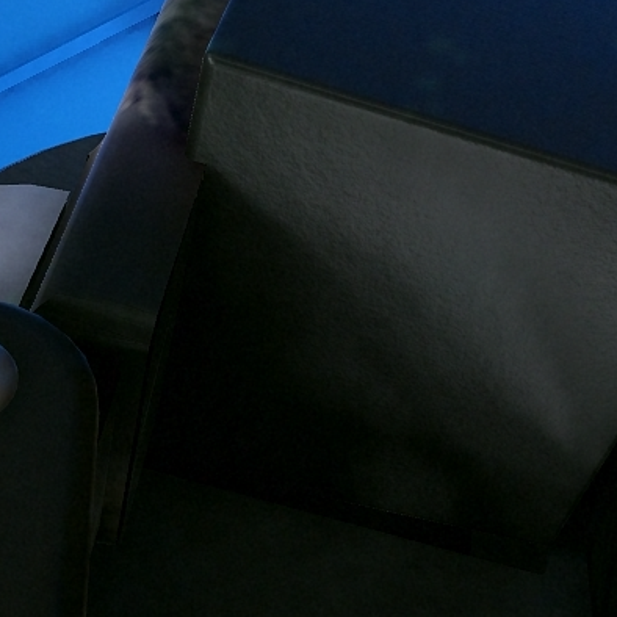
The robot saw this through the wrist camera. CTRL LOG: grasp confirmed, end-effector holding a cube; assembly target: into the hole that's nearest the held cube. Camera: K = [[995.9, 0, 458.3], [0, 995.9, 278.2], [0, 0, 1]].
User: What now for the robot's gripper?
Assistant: Roll the cube 3° clockwise, as seen from its tail end. Then guide it straight in.

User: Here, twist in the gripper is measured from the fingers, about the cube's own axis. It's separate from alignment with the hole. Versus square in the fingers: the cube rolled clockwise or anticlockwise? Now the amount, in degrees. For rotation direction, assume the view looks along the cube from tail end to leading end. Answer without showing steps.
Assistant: 1° clockwise
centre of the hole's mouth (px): [358, 359]
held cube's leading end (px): [364, 356]
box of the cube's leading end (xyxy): [123, 202, 551, 550]
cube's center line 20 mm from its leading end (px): [429, 186]
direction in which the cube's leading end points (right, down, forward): [-0.32, 0.75, 0.58]

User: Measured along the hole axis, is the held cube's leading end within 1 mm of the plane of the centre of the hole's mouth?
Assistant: yes
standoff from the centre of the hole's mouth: 1 mm
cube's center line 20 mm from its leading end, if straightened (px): [430, 186]
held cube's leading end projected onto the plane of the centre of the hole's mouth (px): [362, 361]
